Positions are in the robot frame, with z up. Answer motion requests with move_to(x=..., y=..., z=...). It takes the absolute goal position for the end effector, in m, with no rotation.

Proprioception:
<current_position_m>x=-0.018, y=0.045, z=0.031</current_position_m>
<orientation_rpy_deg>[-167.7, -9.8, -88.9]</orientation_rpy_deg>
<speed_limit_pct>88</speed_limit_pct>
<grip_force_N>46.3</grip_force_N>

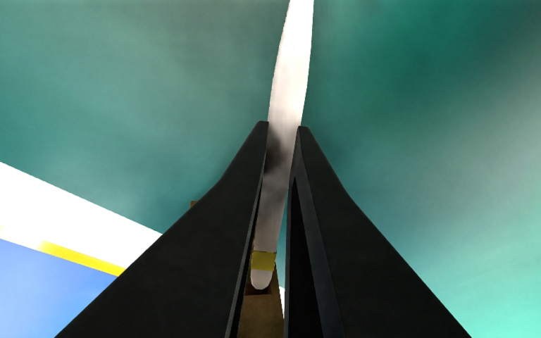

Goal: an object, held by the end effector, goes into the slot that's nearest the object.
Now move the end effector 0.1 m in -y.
move_to(x=-0.018, y=-0.055, z=0.031)
